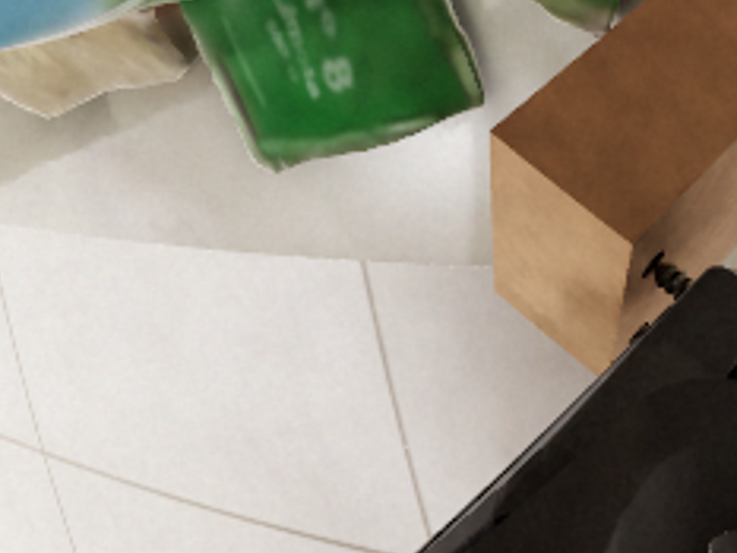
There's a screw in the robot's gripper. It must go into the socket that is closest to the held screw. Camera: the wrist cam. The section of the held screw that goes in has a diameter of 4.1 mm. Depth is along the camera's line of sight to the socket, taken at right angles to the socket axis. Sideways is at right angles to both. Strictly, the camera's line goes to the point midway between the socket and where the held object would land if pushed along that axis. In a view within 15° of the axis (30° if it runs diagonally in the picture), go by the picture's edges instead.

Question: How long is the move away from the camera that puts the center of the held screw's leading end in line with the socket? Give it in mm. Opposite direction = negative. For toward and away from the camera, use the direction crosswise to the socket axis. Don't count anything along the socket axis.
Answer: -1.6
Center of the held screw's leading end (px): (655, 267)
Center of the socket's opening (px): (653, 264)
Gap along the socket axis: 0.1 mm
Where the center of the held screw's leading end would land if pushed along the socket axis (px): (655, 266)
